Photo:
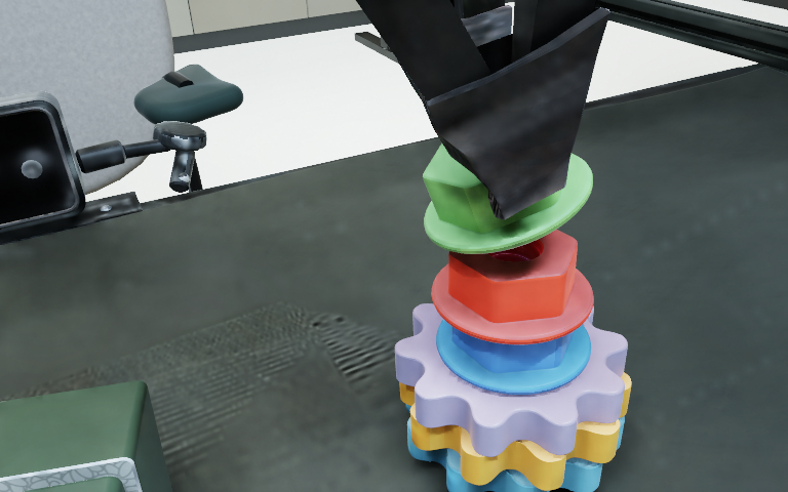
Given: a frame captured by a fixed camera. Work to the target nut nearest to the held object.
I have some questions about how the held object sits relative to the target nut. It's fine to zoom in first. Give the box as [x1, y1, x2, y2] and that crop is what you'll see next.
[360, 90, 590, 320]
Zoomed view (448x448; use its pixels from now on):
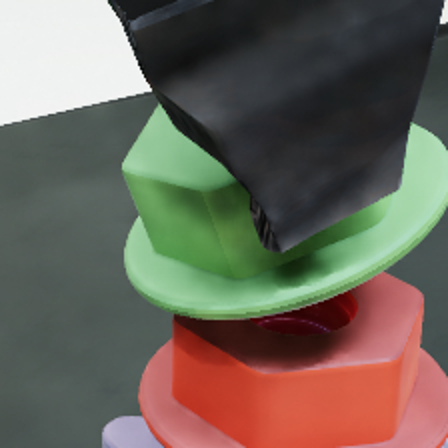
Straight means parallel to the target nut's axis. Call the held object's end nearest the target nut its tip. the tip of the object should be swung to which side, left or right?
left
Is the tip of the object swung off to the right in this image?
Yes.
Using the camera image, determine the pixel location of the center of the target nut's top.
[299, 302]
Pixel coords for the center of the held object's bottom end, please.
[286, 221]
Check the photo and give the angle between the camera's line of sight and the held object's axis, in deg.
60
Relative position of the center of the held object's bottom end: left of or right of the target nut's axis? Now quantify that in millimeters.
2 mm left
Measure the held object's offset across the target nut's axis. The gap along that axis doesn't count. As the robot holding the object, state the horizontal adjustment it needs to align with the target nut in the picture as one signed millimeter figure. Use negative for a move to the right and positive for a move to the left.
-2 mm
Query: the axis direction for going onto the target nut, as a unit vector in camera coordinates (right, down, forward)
[0.03, 0.86, 0.52]
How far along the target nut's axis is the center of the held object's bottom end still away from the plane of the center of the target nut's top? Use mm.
10 mm
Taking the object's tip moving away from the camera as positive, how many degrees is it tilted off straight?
4°
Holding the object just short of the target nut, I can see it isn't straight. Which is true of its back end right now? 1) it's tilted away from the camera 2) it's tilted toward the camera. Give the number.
2
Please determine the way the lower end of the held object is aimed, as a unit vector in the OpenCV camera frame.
[0.37, 0.79, 0.49]
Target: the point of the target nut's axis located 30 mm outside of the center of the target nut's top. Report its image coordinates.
[316, 33]
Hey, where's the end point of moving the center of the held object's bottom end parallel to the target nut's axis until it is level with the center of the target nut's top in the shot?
[282, 302]
